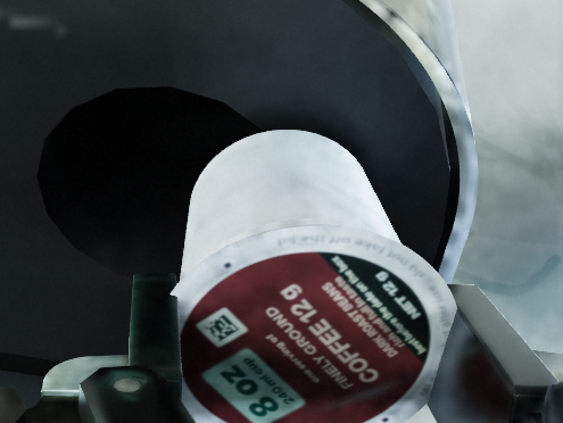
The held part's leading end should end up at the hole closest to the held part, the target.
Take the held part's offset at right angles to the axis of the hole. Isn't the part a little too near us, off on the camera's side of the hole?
Yes
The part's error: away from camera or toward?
Toward the camera.
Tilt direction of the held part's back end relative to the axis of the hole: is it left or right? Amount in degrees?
right, 7°
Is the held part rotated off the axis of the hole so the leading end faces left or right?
left
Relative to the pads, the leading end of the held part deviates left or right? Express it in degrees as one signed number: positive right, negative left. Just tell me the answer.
1
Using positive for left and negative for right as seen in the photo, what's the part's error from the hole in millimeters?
-24.2 mm
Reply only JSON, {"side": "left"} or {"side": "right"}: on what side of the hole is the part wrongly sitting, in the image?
{"side": "right"}
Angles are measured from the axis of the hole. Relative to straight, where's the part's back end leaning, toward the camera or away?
It's leaning toward the camera.
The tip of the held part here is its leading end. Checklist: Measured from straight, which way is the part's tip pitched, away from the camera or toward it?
The tip is pitched 8° away from the camera.
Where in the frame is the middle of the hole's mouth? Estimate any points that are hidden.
[162, 192]
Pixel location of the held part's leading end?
[278, 201]
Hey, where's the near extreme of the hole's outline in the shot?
[173, 86]
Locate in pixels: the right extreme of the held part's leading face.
[364, 208]
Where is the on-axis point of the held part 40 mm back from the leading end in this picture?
[299, 331]
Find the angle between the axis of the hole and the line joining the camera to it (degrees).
41°
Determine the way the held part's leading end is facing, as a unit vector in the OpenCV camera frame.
[0.04, -0.53, 0.84]
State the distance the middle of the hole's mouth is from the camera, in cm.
20.9 cm
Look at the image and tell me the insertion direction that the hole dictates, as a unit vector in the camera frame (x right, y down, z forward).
[0.17, -0.63, 0.76]
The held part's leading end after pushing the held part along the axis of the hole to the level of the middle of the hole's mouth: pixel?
[279, 184]
